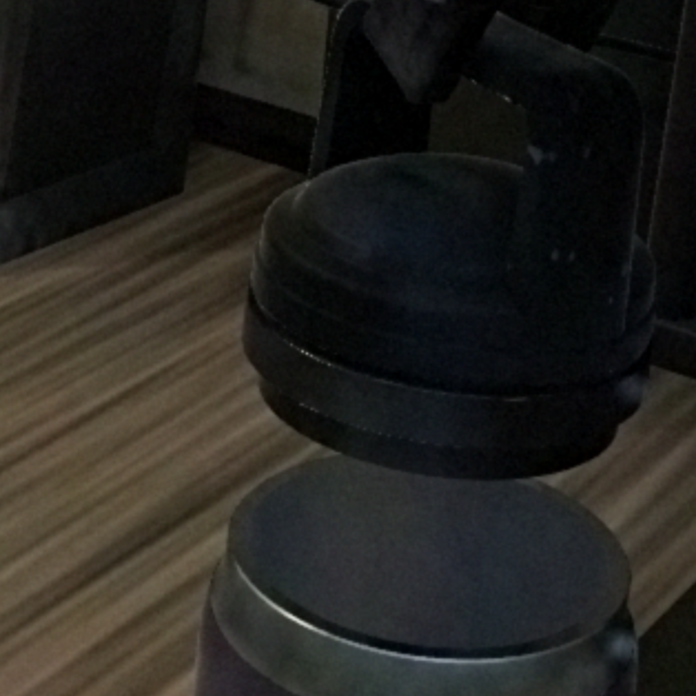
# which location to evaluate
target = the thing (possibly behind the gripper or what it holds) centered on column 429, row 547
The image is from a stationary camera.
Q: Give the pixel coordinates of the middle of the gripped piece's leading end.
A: (437, 396)
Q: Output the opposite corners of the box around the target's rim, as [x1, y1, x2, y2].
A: [248, 459, 609, 648]
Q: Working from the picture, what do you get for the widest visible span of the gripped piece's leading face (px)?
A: 363 px
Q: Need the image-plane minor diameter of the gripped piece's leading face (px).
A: 149 px
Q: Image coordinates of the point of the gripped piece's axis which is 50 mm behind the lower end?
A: (472, 150)
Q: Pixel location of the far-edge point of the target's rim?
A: (439, 461)
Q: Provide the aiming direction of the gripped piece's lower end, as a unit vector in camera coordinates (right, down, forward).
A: [-0.10, 0.93, 0.34]
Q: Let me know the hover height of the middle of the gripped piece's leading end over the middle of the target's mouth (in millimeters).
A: 28 mm
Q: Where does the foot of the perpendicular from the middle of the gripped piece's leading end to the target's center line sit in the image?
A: (445, 417)
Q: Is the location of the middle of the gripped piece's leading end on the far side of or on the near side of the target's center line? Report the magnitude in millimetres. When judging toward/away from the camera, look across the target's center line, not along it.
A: Far side, 9 mm
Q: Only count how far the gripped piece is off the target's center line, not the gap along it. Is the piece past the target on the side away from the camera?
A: Yes
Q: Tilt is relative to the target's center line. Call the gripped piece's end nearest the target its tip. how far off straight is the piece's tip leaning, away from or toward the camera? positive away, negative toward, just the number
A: -2°
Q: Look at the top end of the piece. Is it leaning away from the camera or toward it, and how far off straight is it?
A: Away from the camera, 2 degrees
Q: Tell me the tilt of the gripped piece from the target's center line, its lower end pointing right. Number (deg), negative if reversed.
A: -1
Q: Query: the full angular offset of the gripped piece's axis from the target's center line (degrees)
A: 2 deg
